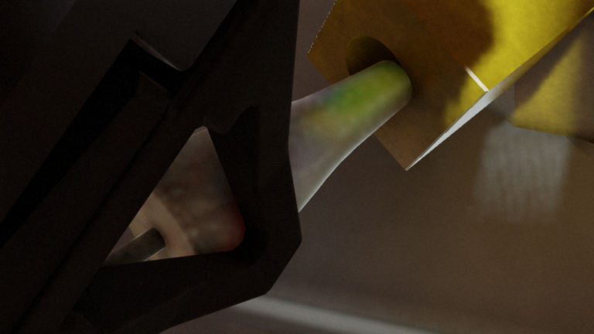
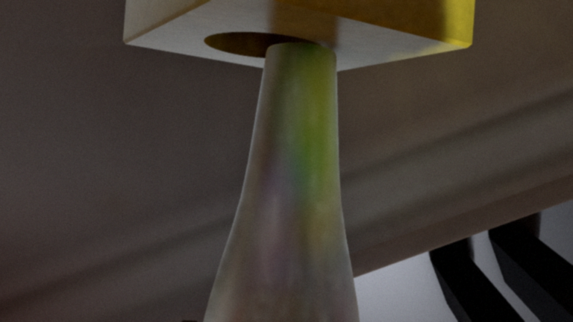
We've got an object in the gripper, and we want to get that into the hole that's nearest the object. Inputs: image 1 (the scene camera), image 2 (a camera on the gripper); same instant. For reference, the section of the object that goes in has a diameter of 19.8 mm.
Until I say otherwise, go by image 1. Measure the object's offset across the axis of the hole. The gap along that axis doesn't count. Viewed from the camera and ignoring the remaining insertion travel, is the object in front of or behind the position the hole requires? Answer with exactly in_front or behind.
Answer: in_front
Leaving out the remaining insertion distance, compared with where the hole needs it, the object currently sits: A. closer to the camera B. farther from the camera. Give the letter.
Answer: A
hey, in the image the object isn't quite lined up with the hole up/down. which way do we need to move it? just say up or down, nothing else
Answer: up
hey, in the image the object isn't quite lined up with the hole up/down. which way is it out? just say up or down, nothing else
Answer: down
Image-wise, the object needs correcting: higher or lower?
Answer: Higher
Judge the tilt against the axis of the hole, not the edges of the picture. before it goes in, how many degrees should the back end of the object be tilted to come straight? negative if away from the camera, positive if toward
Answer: -2.3°
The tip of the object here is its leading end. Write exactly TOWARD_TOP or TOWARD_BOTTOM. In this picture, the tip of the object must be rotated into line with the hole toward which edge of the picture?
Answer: TOWARD_TOP
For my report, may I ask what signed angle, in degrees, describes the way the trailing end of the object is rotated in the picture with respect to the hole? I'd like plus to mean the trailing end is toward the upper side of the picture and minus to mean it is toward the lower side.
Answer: +2.0°
